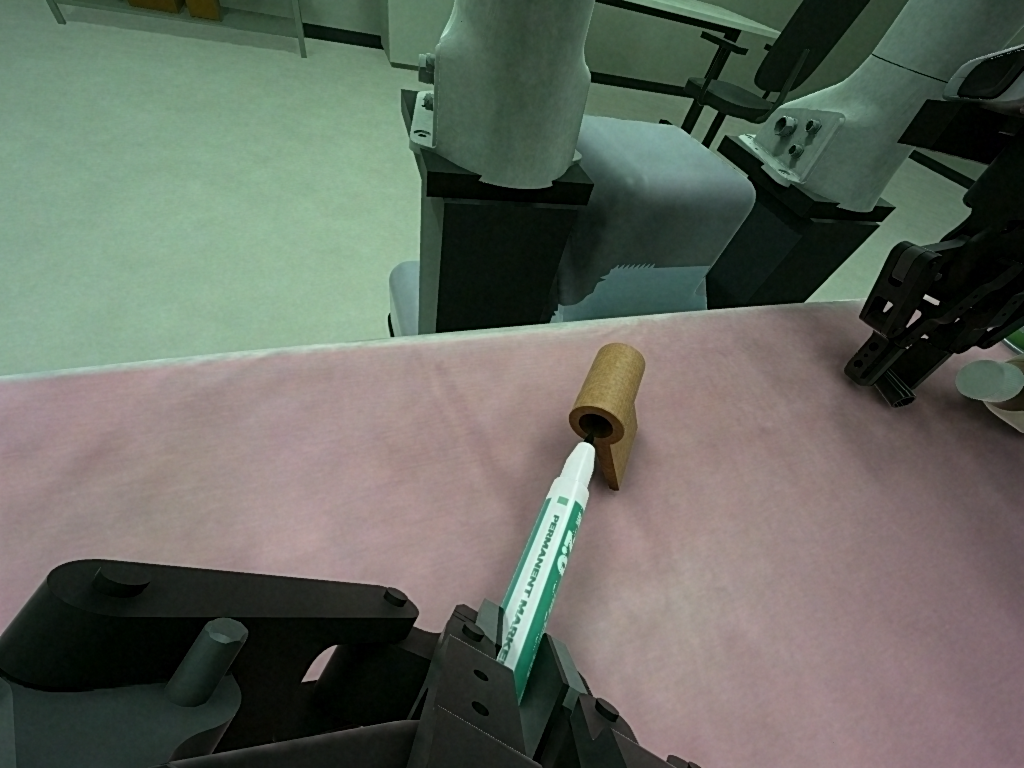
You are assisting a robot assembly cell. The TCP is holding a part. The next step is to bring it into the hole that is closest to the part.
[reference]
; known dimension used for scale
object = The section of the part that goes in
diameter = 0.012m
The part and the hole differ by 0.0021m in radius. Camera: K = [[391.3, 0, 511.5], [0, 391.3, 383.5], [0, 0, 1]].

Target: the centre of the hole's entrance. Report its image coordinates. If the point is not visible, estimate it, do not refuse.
(595, 426)
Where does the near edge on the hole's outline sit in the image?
(599, 415)
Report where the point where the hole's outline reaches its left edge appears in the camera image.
(579, 419)
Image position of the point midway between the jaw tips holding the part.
(508, 661)
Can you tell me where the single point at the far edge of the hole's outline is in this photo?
(591, 436)
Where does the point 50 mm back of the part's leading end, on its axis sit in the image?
(555, 528)
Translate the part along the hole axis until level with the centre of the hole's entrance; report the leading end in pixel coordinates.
(593, 429)
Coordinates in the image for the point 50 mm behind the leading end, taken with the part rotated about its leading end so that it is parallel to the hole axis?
(554, 529)
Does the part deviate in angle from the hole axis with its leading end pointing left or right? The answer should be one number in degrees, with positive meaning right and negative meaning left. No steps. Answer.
-1
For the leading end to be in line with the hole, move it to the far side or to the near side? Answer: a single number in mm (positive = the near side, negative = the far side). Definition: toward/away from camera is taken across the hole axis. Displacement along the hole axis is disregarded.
3
